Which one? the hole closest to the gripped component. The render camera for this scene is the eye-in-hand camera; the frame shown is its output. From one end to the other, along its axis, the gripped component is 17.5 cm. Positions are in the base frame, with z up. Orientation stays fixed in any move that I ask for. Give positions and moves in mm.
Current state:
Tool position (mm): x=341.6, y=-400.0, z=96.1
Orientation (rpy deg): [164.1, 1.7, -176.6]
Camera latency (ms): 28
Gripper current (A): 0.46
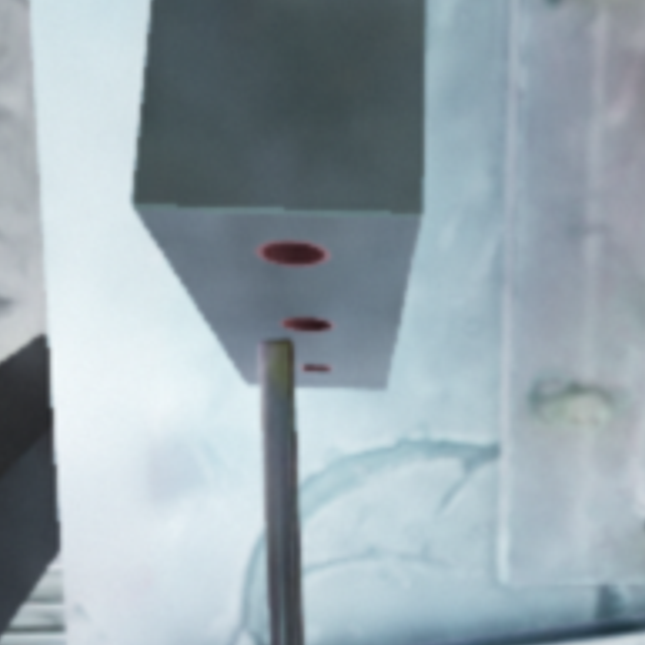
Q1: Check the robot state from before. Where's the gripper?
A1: x=341.6, y=-400.0, z=96.1
